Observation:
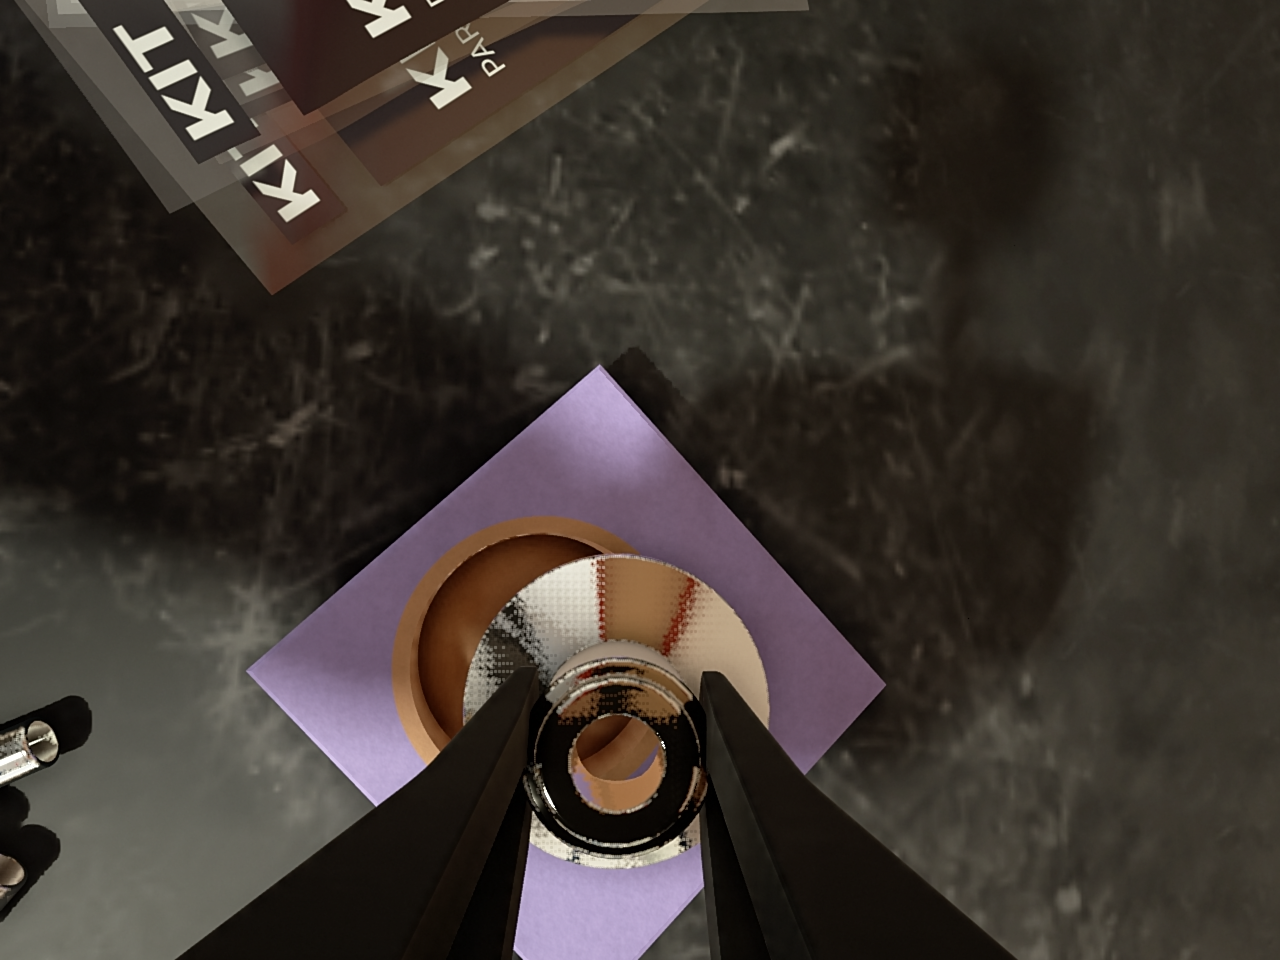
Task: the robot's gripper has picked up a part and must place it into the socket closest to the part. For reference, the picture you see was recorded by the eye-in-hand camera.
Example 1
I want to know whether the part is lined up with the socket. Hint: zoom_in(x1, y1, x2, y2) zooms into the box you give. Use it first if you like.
zoom_in(160, 330, 760, 930)
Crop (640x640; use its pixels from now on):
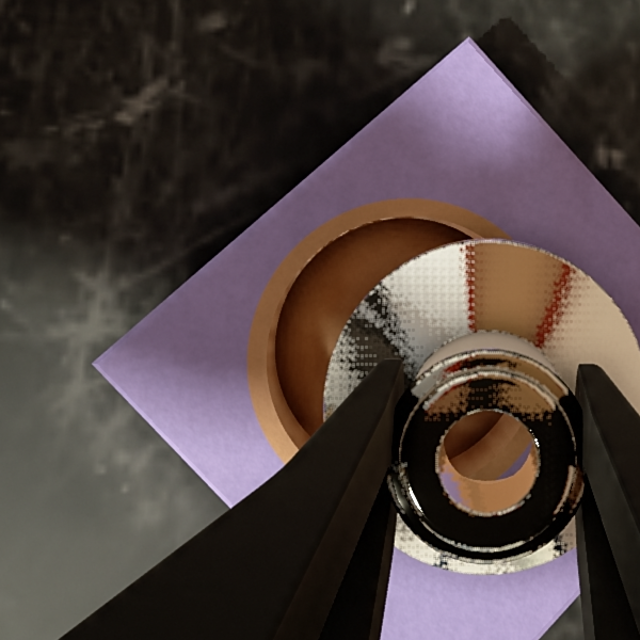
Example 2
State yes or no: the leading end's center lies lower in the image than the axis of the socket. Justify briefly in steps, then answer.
Leading end at (487, 395), socket at (408, 353)
Gap along the axis ≈ 24.9 mm
Pushed straight in, it lands at (468, 372)
Its miss has a component of 20.7 px toward the bottom of the picture
Scale that way ≈ 4.84 px/mm
Offset = 20.7 / 4.84 = 4.3 mm
Answer: yes
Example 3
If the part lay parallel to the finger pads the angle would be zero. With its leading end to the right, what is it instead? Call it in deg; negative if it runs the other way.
-1
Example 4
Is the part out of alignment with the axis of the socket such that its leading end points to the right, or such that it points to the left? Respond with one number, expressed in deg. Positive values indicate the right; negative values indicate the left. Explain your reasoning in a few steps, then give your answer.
Leading end at (487, 395)
30 mm back along its center line: (487, 436)
If it were straight, that would be at (520, 436)
The difference has a component of 33.2 px to the left
At about 6.86 px/mm, that's 33.2 / 6.86 = 4.8 mm
Its back end leans asin(4.8 / 30) = 9° that way, so its leading end points to the right
Answer: 9
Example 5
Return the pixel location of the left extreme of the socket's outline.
(266, 357)
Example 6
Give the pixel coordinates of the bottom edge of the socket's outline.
(407, 495)
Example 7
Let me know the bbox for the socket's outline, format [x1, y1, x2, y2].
[267, 216, 542, 495]
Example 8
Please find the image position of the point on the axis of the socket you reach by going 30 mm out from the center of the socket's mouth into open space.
(419, 378)
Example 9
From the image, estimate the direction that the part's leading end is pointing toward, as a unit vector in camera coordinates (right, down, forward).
[-0.03, 0.10, 0.99]
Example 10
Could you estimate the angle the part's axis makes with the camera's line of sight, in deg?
11 degrees
